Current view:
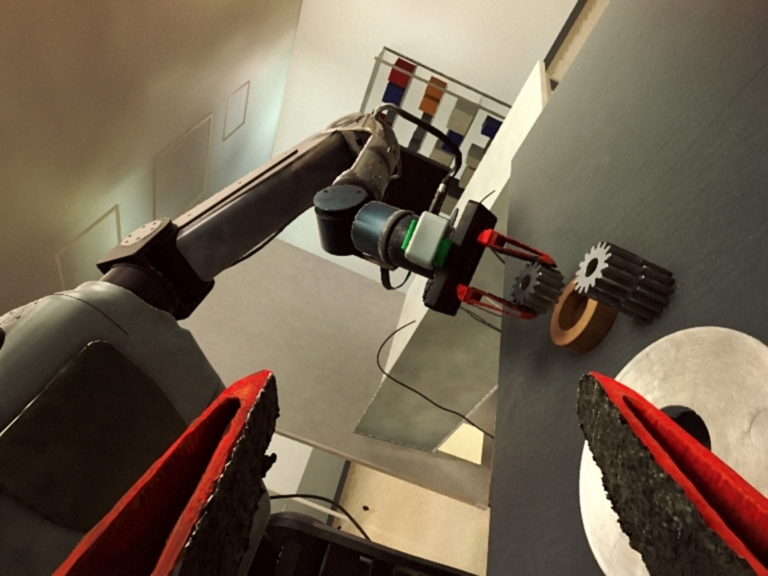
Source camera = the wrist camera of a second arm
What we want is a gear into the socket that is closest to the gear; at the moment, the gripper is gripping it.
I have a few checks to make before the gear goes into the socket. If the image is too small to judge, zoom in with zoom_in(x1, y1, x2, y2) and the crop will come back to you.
zoom_in(500, 240, 620, 360)
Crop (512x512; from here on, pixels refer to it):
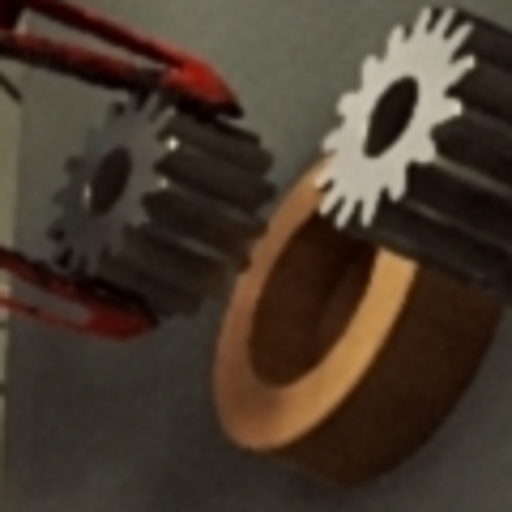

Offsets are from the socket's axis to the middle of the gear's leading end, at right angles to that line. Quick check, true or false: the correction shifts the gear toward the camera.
True

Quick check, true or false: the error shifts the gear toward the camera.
False

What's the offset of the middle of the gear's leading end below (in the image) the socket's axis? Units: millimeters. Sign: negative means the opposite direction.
-3.3

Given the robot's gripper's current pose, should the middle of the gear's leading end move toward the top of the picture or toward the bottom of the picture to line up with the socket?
down

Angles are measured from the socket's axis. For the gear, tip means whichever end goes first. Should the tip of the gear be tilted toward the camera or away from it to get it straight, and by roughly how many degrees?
Toward the camera, 9°

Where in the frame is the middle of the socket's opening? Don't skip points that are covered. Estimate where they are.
(311, 289)

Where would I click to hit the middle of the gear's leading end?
(208, 226)

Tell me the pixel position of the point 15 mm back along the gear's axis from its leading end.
(149, 200)

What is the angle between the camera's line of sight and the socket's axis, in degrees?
65

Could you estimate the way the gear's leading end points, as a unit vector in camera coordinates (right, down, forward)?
[0.91, 0.37, 0.21]

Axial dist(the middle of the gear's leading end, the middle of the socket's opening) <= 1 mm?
no

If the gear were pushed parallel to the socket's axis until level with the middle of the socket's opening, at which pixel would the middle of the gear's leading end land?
(312, 272)

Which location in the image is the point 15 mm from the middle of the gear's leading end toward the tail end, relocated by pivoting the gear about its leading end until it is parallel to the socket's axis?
(144, 198)
